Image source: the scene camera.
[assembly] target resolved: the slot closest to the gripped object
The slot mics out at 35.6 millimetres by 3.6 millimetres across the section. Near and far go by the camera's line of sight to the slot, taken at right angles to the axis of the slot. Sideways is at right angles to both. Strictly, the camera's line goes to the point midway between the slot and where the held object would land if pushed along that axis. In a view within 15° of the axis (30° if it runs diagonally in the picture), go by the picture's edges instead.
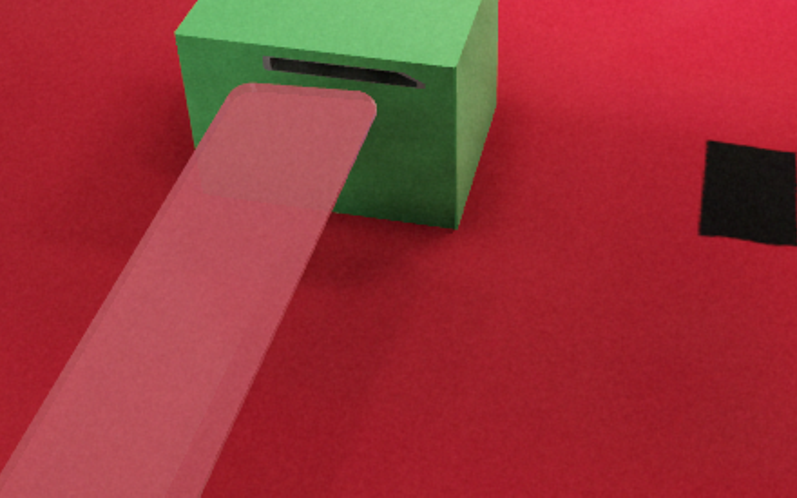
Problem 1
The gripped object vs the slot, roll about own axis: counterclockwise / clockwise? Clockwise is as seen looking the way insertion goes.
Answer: Counterclockwise
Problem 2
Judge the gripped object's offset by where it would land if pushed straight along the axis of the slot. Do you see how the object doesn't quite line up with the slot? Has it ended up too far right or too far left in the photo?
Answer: It's ended up too far left.
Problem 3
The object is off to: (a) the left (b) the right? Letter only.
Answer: a
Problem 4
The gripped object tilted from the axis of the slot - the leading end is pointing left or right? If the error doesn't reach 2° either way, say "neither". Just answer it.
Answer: neither
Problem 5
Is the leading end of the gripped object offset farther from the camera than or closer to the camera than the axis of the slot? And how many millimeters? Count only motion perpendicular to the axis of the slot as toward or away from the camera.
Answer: 1.7 mm closer
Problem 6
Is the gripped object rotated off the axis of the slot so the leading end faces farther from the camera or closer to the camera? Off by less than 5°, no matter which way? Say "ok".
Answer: Closer
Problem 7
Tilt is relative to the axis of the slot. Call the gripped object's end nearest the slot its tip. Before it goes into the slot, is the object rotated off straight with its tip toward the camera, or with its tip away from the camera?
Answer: It's rotated with its tip toward the camera.
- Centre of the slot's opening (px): [342, 72]
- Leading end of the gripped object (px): [308, 91]
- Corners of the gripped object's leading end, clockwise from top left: [241, 81], [372, 92], [374, 101], [243, 90]
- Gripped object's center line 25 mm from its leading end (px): [267, 168]
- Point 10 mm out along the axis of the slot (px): [330, 96]
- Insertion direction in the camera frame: [0.21, -0.60, 0.77]
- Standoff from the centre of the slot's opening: 13.9 mm
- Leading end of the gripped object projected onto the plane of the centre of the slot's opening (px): [326, 57]
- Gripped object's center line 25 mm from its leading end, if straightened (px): [271, 160]
